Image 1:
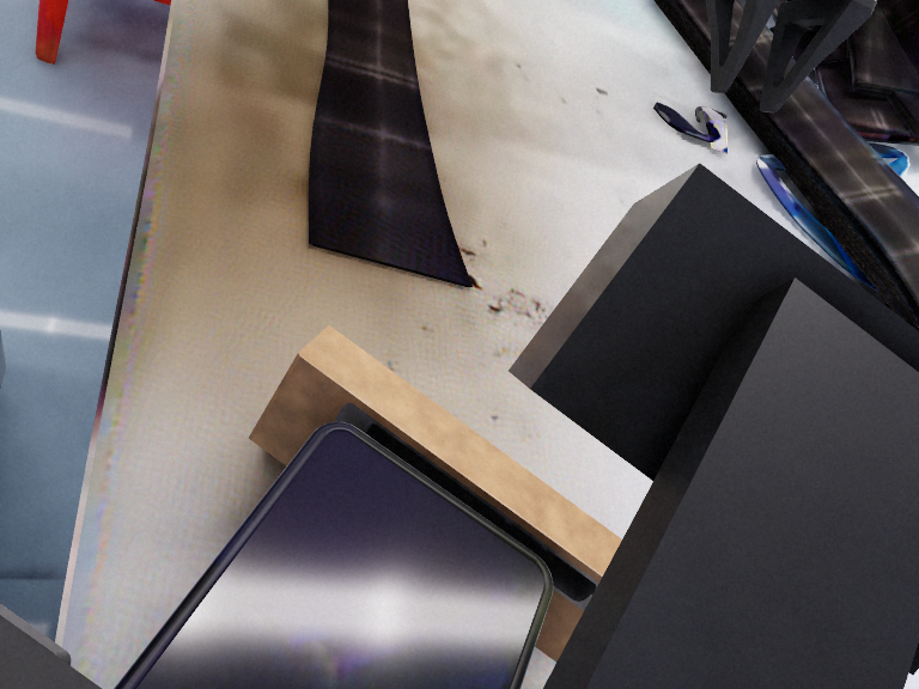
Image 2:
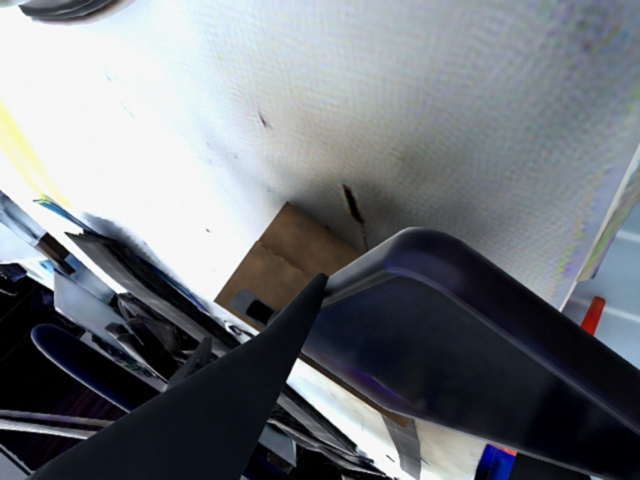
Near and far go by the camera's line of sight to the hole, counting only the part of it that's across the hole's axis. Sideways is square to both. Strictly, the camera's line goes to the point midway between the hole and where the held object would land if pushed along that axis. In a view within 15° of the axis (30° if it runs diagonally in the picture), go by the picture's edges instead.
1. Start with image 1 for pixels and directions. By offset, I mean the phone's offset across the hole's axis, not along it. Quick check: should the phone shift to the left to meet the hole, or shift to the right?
It should shift to the right.

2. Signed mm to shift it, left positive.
-11 mm

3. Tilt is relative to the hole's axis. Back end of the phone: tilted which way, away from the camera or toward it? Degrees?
Away from the camera, 12.6°

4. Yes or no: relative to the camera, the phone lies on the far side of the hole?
No
